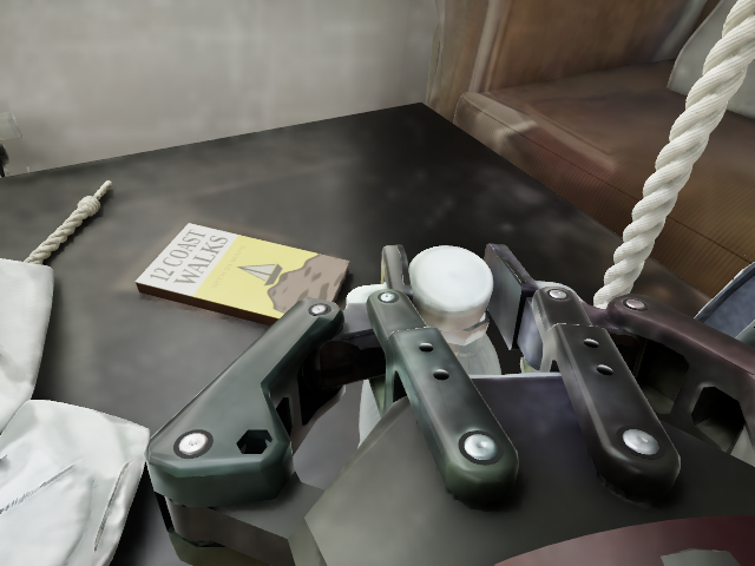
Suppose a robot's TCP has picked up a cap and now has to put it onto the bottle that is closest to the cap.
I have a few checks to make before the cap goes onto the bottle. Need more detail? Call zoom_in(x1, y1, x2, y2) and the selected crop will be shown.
zoom_in(360, 220, 530, 390)
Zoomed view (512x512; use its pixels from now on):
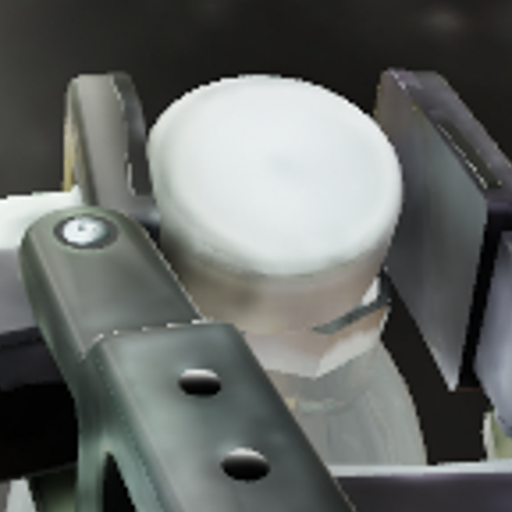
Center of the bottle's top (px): (297, 256)
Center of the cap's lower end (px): (259, 229)
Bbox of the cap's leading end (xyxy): [135, 134, 384, 335]
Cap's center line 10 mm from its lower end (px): (270, 176)
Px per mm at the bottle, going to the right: 8.4
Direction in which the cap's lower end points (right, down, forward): [-0.01, 0.62, 0.79]
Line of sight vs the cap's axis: 37.4 degrees
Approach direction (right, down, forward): [-0.09, 0.71, 0.70]
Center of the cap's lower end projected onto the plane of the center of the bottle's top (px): (251, 255)
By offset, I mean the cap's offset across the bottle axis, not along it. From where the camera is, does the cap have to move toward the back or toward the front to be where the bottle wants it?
back
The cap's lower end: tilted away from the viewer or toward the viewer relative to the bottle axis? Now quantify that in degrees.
8.6 degrees away
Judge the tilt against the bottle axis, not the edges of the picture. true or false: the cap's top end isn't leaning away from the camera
true
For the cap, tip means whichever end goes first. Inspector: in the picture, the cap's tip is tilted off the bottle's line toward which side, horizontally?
Right
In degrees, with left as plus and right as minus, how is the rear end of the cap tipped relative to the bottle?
+1.8°
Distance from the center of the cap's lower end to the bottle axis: 5.6 mm
